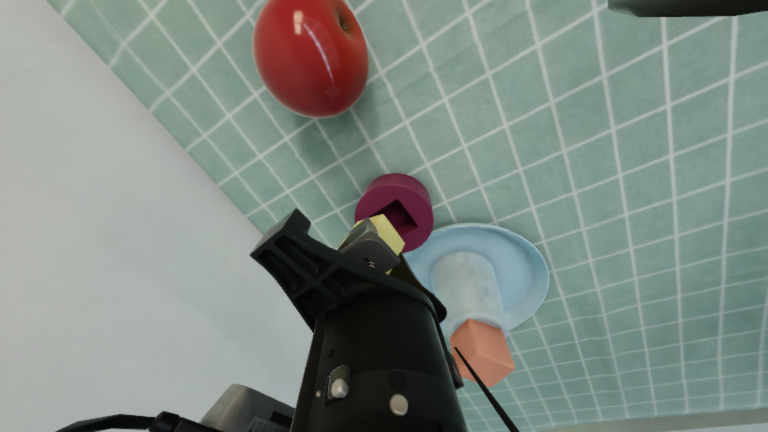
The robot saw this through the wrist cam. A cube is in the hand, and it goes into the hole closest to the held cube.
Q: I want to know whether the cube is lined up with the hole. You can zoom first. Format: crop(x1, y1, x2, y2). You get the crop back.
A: crop(330, 170, 440, 280)
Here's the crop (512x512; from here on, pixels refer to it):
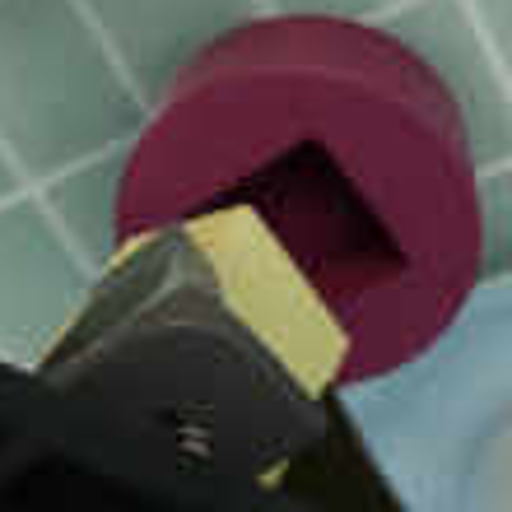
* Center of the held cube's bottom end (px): x=235, y=291
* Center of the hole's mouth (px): x=294, y=242
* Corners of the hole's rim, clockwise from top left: x=176, y=220, x=314, y=132, x=414, y=263, x=277, y=340
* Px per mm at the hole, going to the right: 4.7
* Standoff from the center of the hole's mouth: 31 mm
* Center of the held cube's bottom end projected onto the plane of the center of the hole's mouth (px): x=254, y=214
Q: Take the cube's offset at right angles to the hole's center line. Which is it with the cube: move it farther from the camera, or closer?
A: Move it farther from the camera, 5 mm.
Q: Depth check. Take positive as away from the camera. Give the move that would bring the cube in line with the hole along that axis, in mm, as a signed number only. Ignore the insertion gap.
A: +5
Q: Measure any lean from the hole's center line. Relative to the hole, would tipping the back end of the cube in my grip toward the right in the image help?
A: Yes
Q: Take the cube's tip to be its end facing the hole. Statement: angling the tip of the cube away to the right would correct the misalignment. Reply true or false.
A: false
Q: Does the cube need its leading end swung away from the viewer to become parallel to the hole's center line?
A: Yes
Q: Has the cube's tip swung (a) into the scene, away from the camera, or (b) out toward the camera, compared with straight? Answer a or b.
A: b
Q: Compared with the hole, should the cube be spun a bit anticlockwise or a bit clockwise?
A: anticlockwise
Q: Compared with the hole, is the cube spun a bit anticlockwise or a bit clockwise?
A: clockwise
